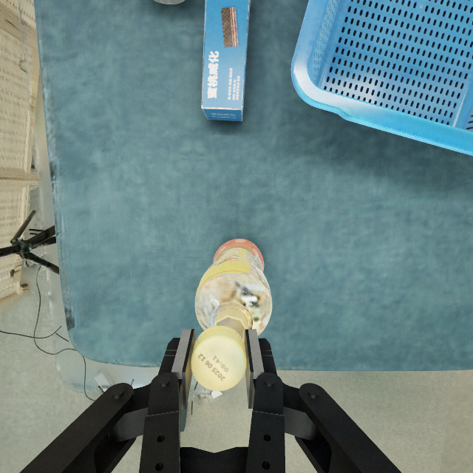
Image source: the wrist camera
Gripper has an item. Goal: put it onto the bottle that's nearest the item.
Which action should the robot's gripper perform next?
Swing the item's rear end 3 degrees to the left and 9 degrees away from the viewer, pivoting on its leading end. Shift the item 4.6 mm to the right and 1.9 mm away from the viewer. Then slide it straight on.
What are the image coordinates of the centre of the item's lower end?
(219, 351)
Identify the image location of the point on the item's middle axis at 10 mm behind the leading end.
(219, 358)
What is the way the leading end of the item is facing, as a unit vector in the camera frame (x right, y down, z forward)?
[-0.03, -0.01, 1.00]
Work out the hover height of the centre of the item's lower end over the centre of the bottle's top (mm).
28.0 mm
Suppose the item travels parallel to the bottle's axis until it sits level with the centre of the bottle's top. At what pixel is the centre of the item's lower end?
(223, 328)
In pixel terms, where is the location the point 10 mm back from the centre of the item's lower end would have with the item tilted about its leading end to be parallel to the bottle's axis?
(217, 361)
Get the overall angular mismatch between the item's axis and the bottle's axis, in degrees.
9 degrees
